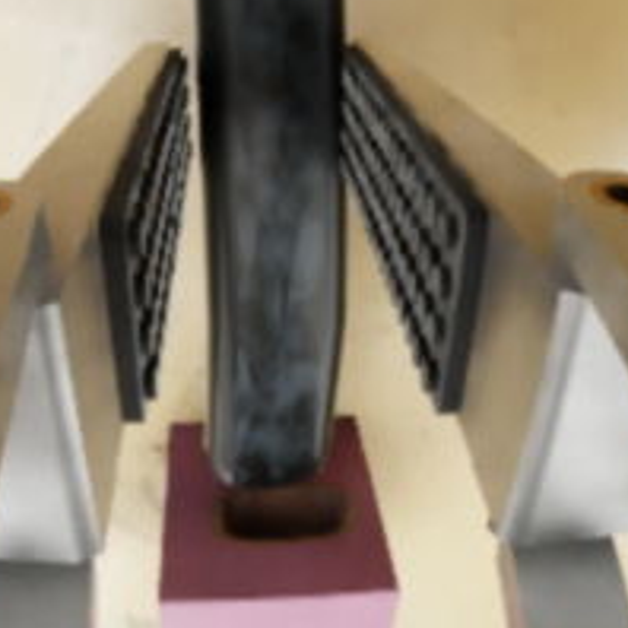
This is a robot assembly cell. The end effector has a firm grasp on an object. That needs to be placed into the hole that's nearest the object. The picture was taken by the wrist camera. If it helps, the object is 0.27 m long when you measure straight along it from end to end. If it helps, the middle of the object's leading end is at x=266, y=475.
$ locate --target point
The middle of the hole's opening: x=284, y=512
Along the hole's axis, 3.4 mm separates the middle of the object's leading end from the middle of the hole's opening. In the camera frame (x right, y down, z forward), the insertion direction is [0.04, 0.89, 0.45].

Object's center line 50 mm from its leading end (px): x=267, y=269

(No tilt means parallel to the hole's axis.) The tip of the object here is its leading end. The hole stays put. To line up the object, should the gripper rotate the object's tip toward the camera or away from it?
Rotate the tip 2° toward the camera.
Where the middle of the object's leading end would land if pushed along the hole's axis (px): x=266, y=486

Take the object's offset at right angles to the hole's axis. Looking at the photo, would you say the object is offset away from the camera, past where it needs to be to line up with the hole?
Yes

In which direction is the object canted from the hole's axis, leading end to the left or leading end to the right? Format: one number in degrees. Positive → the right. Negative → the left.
0
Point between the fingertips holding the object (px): x=262, y=104
